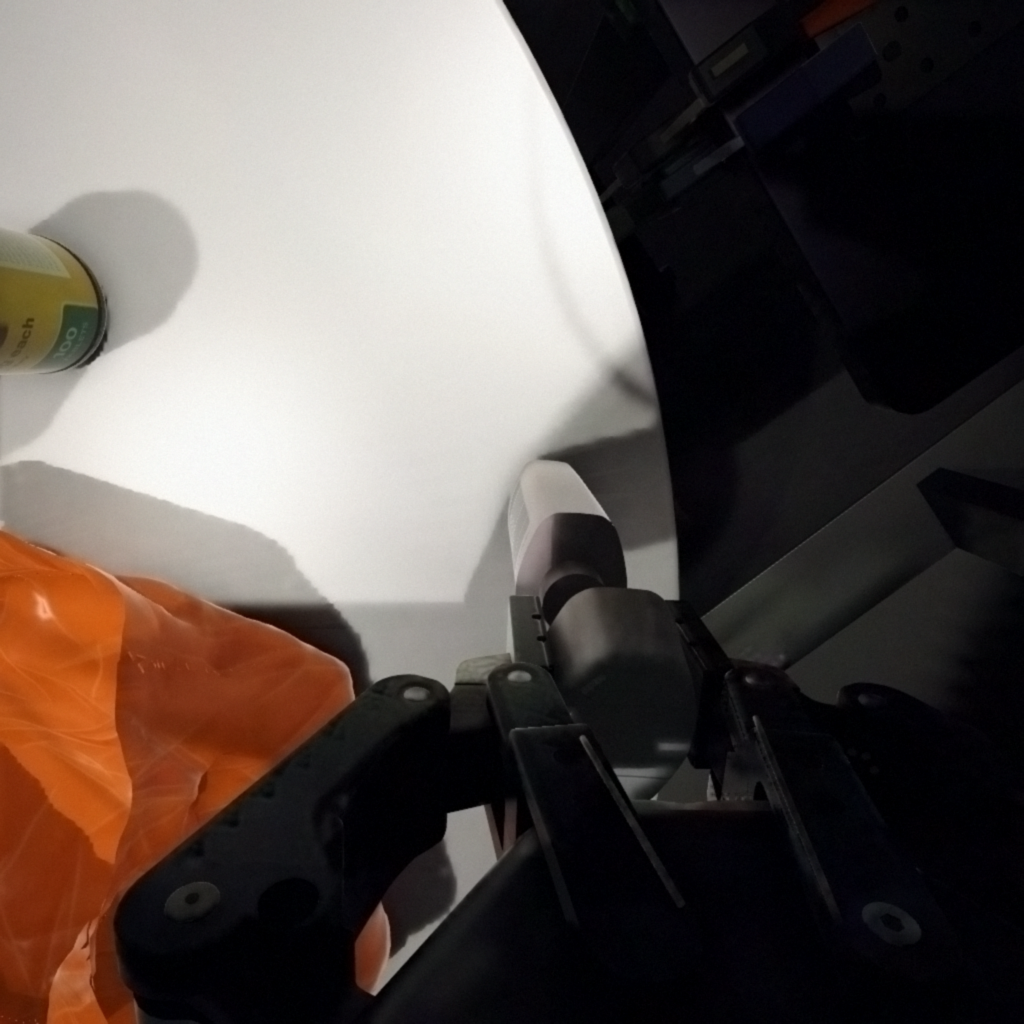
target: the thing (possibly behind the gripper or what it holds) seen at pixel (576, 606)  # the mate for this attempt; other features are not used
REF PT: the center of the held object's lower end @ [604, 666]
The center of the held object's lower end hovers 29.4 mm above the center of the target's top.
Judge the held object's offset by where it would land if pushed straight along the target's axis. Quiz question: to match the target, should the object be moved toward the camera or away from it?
Toward it
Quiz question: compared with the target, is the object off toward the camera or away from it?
Away from it
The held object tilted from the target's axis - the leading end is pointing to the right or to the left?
Right
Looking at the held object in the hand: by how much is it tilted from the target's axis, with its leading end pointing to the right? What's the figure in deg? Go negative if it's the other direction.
6
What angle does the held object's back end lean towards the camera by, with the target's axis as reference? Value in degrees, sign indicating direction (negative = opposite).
-19
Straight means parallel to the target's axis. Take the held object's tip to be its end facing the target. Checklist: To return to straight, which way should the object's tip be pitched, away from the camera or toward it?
The tip should be pitched 19° away from the camera.
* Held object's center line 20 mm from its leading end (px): [618, 738]
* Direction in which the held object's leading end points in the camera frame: [-0.03, -0.54, 0.84]
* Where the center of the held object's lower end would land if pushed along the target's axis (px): [586, 617]
